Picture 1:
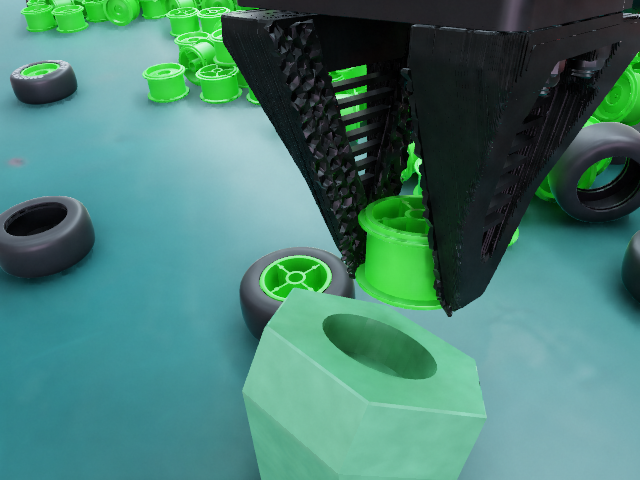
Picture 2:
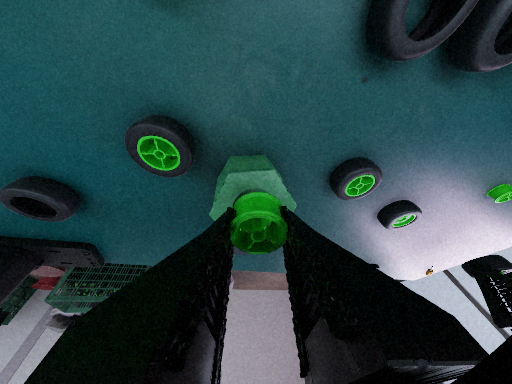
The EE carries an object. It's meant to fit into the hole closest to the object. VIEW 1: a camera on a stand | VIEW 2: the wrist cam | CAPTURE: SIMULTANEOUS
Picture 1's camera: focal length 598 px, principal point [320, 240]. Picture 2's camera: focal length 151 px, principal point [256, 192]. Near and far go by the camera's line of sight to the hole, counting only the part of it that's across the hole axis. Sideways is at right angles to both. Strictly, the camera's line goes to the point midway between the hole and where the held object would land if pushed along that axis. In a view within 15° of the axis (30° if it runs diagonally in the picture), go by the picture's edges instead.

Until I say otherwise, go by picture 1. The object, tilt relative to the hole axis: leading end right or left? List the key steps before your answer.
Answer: Leading end at [414, 283]
20 mm back along its center line: [420, 220]
If it were straight, that would be at [440, 220]
The difference has a component of 19.1 px left
At about 3.61 px/mm, that's 19.1 / 3.61 = 5.3 mm
Its back end leans asin(5.3 / 20) = 15° that way, so its leading end points right
=> right
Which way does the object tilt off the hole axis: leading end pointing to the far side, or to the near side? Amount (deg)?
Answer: 13° to the far side
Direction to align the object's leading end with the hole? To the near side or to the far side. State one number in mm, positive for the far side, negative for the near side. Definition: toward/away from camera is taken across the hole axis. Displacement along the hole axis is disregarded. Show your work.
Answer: Picture 1: leading end at [414, 283], hole at [379, 344]
Picture 2: leading end at [258, 212], hole at [254, 209]
Let g be the gap along the axis, d the offset away from picture 1's camera, and s the offset to the right in picture 1
s ≈ 2.4 mm
In picture 1 it looks 20.1 mm out along the axis: 0.93 g + 0.38 d = 20.1
In picture 2 it looks 2.3 mm out along the axis: 0.34 g - 0.93 d - 0.15 s = 2.3
Solving: g = 19.8 mm, d = 4.4 mm
=> -4.4
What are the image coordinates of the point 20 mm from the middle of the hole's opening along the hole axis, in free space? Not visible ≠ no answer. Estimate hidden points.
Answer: [404, 283]
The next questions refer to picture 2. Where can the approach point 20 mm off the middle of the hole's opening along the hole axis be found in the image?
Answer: [258, 219]
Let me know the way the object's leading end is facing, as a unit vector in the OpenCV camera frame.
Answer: [0.00, -0.51, 0.86]
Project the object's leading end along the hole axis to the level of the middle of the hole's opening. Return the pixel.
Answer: [254, 203]
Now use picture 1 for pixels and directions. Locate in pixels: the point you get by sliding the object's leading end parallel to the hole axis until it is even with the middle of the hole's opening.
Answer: [389, 342]
